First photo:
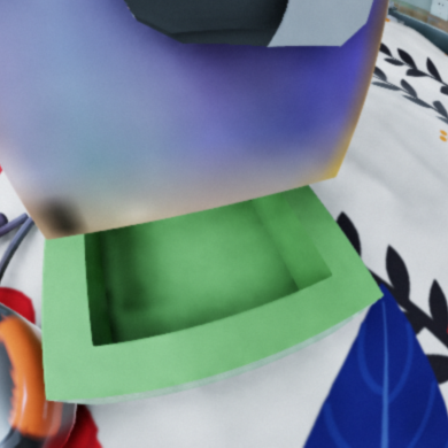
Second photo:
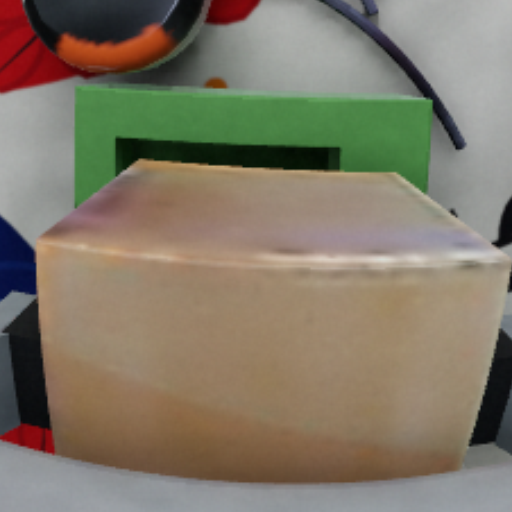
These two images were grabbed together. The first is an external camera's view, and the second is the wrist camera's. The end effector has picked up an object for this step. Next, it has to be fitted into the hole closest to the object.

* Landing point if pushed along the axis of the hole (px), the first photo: (177, 195)
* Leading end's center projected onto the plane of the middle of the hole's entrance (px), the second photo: (259, 250)
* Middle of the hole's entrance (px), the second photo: (223, 251)
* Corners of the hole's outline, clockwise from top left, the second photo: (115, 136), (341, 146), (326, 346), (118, 335)

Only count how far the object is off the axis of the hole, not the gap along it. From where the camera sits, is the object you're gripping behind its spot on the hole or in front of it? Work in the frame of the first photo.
Behind
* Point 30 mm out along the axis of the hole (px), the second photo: (216, 295)

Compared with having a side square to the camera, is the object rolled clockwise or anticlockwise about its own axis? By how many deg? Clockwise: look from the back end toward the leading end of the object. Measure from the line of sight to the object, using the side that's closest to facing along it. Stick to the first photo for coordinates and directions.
10° anticlockwise
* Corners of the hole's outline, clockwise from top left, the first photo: (83, 171), (242, 139), (333, 275), (92, 346)
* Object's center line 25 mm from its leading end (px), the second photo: (261, 341)
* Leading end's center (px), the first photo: (172, 123)
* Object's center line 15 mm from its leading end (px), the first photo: (168, 68)
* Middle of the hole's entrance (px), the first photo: (188, 218)
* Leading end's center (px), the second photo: (260, 288)
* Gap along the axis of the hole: 26.9 mm

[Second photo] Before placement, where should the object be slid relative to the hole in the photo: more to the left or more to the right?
It should be slid more to the left.

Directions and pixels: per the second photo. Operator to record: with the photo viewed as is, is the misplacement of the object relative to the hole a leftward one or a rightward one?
Rightward
